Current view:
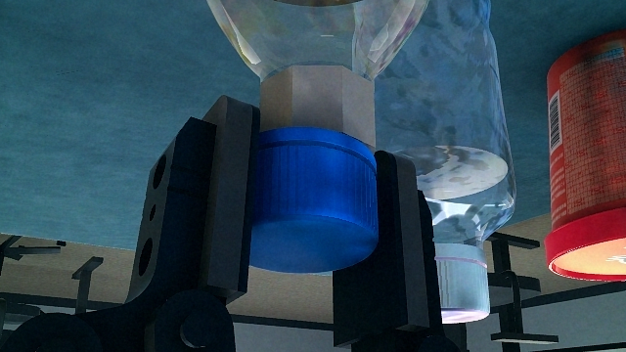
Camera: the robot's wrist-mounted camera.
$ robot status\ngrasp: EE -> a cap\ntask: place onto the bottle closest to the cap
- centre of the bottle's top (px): [316, 156]
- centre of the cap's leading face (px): [300, 167]
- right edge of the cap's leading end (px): [375, 167]
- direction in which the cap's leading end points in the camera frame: [0.00, -0.87, 0.49]
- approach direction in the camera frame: [0.01, -0.93, 0.37]
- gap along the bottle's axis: 3 mm
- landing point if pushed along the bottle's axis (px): [301, 156]

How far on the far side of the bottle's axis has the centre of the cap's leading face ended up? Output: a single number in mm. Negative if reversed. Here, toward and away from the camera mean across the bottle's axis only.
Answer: 0

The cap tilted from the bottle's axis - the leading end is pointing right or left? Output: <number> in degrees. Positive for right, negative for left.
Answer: -1

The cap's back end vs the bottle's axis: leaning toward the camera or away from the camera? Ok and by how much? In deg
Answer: toward, 8°

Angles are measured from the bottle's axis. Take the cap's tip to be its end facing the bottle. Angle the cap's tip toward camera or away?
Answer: toward

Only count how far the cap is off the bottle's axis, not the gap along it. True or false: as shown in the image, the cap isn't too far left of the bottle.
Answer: False

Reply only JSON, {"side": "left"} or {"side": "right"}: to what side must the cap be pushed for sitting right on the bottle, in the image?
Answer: {"side": "right"}
